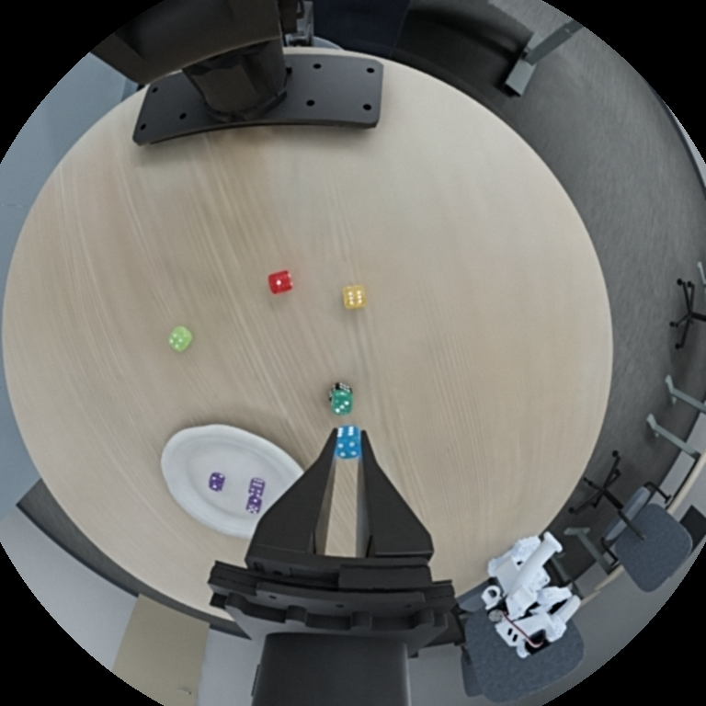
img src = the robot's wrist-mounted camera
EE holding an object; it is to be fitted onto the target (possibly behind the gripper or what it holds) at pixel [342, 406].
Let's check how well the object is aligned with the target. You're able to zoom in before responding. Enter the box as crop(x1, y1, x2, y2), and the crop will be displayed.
crop(290, 360, 390, 460)
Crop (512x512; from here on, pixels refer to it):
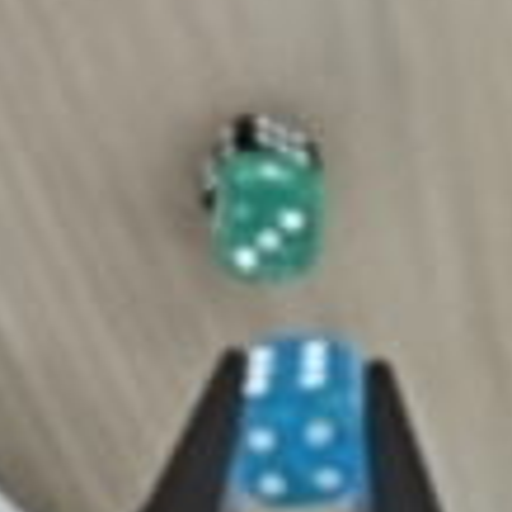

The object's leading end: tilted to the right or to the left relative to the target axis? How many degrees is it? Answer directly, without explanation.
6° right

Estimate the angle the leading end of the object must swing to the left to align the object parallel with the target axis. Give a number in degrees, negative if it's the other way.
6

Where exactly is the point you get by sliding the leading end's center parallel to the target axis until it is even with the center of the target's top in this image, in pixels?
(279, 224)

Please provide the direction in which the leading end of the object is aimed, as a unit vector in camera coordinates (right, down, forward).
[0.03, -0.29, 0.96]

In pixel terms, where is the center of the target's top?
(268, 239)

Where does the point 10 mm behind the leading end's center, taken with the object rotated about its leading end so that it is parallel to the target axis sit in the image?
(307, 437)

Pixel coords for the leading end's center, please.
(300, 384)

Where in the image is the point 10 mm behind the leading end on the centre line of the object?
(296, 437)

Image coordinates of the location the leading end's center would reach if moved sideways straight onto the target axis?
(287, 402)

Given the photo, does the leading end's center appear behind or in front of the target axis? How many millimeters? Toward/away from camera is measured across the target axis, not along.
2.1 mm in front

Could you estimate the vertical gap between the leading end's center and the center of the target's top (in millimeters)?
38.8

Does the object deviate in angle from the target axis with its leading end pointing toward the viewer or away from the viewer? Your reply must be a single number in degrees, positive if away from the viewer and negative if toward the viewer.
1

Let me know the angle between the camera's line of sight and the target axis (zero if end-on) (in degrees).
28
